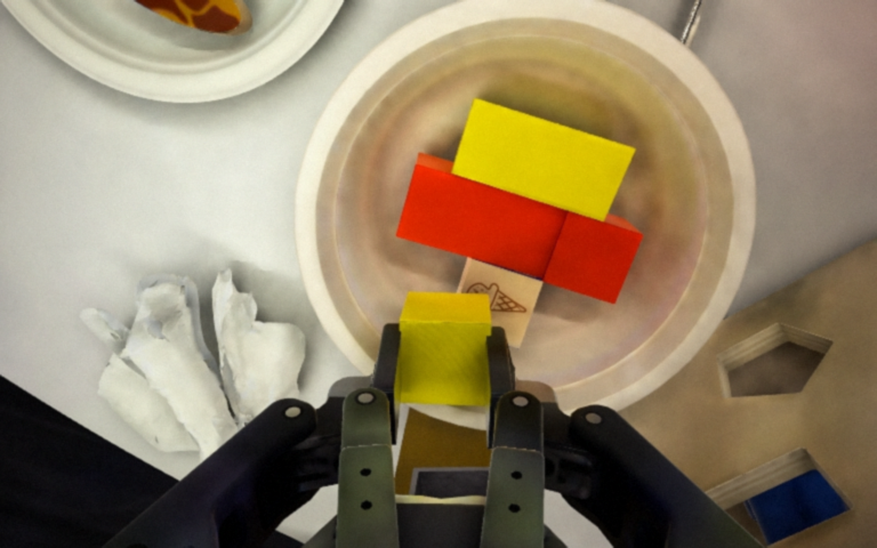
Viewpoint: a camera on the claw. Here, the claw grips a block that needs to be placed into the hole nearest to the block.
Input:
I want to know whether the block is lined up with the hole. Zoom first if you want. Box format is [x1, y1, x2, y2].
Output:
[220, 188, 580, 548]
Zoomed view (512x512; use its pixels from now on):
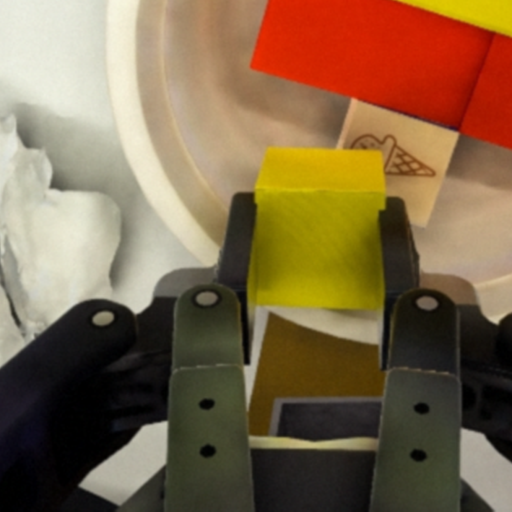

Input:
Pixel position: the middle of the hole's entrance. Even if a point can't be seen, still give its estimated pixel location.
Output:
(334, 441)

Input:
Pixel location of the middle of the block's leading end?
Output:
(319, 279)

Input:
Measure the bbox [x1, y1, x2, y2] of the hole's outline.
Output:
[268, 401, 395, 487]

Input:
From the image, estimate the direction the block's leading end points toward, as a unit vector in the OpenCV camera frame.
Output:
[-0.02, 0.96, 0.29]

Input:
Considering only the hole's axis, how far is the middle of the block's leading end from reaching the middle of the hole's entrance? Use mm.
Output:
47.9 mm

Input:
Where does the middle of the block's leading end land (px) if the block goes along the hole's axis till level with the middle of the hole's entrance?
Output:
(332, 431)

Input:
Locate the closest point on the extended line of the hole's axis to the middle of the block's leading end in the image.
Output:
(321, 287)

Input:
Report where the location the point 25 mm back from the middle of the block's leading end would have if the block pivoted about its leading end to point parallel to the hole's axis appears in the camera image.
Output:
(312, 189)

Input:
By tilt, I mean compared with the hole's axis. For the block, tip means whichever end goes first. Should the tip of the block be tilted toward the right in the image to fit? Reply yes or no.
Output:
yes

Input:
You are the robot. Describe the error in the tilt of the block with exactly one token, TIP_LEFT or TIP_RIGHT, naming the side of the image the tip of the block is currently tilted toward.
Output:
TIP_LEFT

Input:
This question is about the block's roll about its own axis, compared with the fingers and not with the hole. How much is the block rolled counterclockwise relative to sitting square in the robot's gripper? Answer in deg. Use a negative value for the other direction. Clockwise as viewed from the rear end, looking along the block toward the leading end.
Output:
-2

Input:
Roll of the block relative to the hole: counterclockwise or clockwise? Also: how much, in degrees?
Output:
Counterclockwise, 2°

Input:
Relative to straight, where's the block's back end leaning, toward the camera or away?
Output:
It's leaning away from the camera.

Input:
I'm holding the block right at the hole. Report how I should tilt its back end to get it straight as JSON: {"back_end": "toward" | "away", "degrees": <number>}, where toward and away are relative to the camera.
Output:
{"back_end": "toward", "degrees": 3}

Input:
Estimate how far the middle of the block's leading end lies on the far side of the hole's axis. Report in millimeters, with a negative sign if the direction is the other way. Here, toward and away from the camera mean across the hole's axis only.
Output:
4.1
